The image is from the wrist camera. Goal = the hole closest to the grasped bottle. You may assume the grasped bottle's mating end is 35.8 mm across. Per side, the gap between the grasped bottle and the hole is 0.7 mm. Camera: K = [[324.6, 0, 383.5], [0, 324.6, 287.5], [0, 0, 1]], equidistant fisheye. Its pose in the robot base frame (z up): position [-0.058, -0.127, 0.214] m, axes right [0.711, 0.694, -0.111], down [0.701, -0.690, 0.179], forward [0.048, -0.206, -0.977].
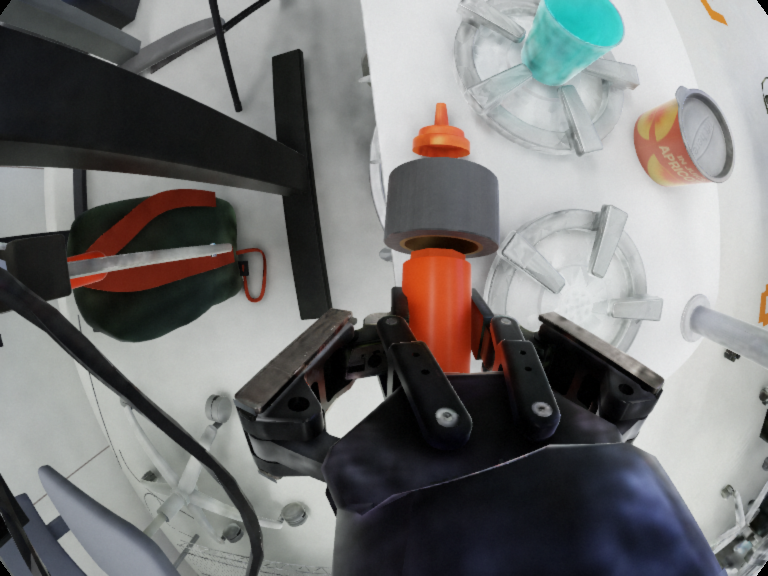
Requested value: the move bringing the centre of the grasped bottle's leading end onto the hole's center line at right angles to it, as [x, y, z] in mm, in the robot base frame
[-0.4, 2.6, 7.2]
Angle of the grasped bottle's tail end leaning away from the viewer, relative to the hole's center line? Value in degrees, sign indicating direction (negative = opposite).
-4
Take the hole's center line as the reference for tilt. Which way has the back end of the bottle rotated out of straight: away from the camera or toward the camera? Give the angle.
Toward the camera, 4°
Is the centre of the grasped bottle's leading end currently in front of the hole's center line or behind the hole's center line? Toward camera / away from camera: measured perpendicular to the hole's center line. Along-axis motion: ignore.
behind
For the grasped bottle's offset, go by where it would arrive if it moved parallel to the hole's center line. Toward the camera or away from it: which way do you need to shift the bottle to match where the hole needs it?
Toward
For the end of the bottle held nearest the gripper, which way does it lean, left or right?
right
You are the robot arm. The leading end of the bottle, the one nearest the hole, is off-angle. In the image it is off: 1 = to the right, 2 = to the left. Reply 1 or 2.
2
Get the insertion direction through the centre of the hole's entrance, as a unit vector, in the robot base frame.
[-0.63, 0.72, -0.29]
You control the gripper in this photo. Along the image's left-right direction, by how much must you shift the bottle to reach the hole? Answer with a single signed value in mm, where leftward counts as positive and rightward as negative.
-1.9 mm
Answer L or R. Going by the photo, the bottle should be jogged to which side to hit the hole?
R
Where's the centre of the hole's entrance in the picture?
(441, 246)
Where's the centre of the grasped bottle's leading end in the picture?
(437, 256)
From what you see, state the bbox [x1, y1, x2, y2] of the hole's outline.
[404, 236, 478, 254]
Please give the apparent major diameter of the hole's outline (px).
74
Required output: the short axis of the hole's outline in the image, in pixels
18
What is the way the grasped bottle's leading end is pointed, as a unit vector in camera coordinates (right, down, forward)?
[0.06, -0.98, 0.18]
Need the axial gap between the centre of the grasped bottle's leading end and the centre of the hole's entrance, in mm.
3.5
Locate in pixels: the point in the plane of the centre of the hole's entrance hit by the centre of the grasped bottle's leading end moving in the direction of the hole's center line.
(437, 249)
